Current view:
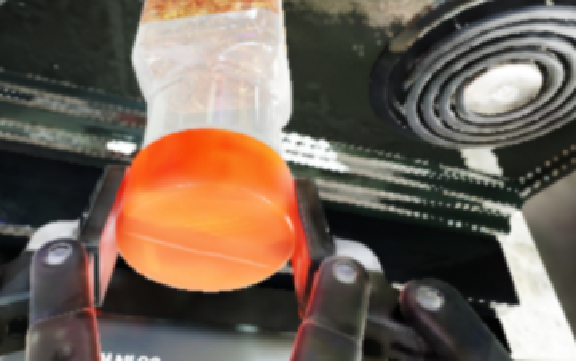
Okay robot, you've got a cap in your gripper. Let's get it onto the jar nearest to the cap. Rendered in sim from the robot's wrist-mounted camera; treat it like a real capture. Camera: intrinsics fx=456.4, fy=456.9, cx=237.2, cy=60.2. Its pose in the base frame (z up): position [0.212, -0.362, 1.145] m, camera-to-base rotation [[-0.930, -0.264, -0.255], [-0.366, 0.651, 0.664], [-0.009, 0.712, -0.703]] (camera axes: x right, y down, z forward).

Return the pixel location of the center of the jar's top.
x=212, y=166
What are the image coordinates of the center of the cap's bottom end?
x=210, y=186
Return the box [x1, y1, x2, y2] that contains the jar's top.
[140, 122, 284, 200]
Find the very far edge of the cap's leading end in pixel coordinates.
x=207, y=235
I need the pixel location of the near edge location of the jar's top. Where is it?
x=214, y=122
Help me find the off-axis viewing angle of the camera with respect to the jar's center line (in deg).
58.5 degrees
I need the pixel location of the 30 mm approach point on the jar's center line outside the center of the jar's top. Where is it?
x=207, y=252
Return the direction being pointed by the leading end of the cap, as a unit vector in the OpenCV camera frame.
[0.01, -0.58, 0.82]
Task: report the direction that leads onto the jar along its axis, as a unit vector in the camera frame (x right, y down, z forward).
[0.01, -0.71, 0.70]
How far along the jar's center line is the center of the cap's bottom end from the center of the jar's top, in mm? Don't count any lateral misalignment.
7.8 mm
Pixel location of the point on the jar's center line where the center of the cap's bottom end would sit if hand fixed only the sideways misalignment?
x=211, y=186
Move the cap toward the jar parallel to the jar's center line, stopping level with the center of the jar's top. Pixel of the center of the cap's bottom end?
x=211, y=166
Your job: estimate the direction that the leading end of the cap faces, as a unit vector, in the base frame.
[-0.07, 0.16, -0.98]
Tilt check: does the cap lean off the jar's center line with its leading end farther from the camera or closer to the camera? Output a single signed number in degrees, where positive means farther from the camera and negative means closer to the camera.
+9.9
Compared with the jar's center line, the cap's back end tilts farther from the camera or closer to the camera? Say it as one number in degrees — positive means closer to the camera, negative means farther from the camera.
+9.9
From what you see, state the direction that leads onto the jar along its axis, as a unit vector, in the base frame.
[0.00, 0.00, -1.00]
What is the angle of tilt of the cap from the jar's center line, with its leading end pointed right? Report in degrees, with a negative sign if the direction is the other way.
+0.9
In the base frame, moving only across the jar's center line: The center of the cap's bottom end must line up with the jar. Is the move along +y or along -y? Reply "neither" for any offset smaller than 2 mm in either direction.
neither
